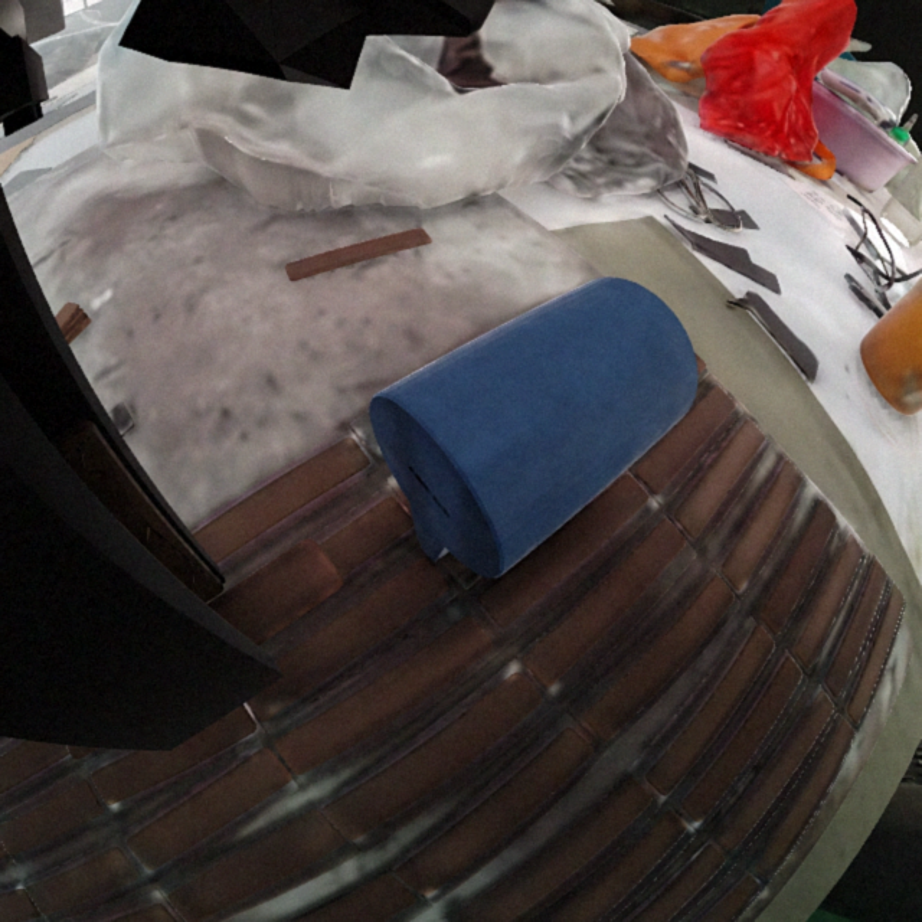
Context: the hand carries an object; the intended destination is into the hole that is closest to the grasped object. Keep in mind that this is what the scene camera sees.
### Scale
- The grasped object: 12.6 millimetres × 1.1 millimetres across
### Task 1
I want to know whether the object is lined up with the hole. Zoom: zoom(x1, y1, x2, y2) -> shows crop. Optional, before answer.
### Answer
zoom(180, 310, 550, 680)
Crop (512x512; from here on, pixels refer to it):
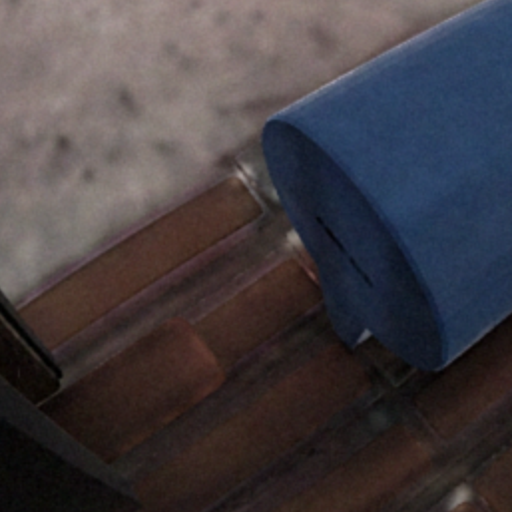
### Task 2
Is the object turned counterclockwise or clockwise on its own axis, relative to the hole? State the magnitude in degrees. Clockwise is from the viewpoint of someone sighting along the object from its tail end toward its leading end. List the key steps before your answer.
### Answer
Across its leading end, its midline runs from (182,311) to (230,374)
Matched to the hole, that would run from (180,307) to (231,378)
So it's rolled about 12° counterclockwise
So: 12 deg counterclockwise
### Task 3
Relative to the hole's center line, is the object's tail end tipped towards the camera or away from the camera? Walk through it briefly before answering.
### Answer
Leading end at (205,342)
20 mm back along its center line: (78,426)
If it were straight, that would be at (81,425)
The difference has a component of 4.1 px towards the camera
At about 1.85 px/mm, that's 4.1 / 1.85 = 2.2 mm
Its tail end leans asin(2.2 / 20) = 6° that way, so its leading end points away from the camera
So: Towards
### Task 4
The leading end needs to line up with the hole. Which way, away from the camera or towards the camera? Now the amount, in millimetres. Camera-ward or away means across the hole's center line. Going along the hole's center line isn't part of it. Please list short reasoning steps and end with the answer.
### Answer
Leading end at (205,342), hole at (343,250)
Gap along the axis ≈ 22.8 mm
Pushed straight in, it lands at (345,247)
Its miss has a component of 3.7 px towards the camera
Scale that way ≈ 1.86 px/mm
Offset = 3.7 / 1.86 = 2.0 mm
So: 2.0 mm away
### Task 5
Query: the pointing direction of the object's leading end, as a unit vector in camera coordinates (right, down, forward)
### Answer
[0.75, -0.49, 0.45]
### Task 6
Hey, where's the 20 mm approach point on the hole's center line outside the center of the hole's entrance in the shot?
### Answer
(223,332)
